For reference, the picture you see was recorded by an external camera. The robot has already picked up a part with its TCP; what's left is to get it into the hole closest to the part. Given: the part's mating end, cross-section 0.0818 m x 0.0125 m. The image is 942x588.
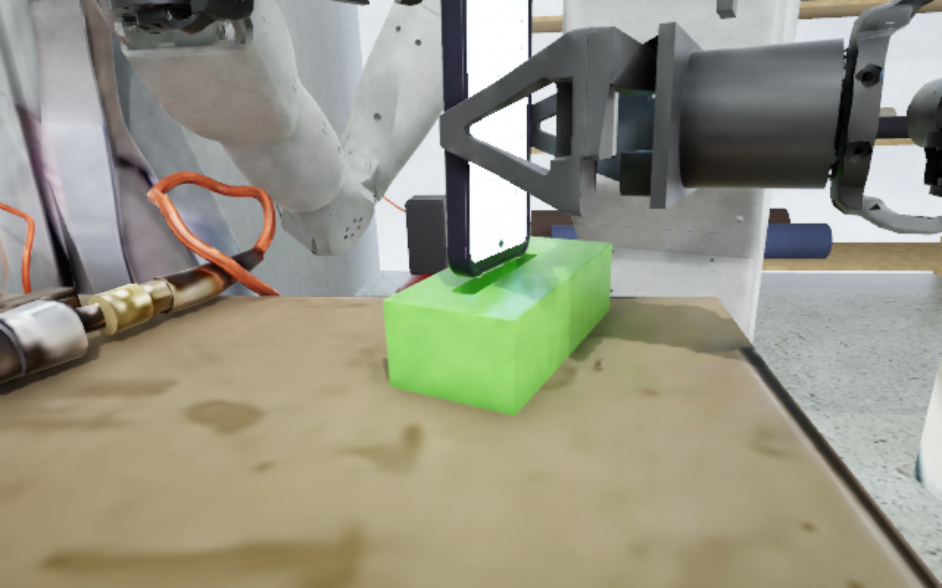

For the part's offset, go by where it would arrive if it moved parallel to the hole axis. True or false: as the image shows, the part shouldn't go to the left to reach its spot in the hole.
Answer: True
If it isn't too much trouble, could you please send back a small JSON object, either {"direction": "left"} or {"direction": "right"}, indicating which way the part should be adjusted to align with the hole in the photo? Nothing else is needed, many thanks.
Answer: {"direction": "right"}
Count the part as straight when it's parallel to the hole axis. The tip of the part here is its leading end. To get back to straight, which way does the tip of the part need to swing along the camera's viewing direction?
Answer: Away from the camera
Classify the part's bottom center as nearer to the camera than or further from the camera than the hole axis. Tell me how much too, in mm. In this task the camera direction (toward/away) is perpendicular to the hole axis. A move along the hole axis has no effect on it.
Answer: Unclear from this view: probably between 4.0 mm nearer and 9.0 mm further. A closer look or another angle would help.
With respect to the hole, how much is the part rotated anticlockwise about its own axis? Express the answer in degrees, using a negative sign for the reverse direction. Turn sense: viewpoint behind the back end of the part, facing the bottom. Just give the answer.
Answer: 1
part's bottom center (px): (493, 266)
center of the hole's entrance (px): (498, 271)
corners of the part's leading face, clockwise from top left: (453, 278), (508, 254), (526, 255), (474, 281)
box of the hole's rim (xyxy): [448, 252, 538, 295]
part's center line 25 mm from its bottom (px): (492, 220)
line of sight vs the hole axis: 74°
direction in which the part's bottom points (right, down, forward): [0.02, 0.97, 0.26]
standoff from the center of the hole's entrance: 2.6 mm
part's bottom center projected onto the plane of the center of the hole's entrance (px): (493, 270)
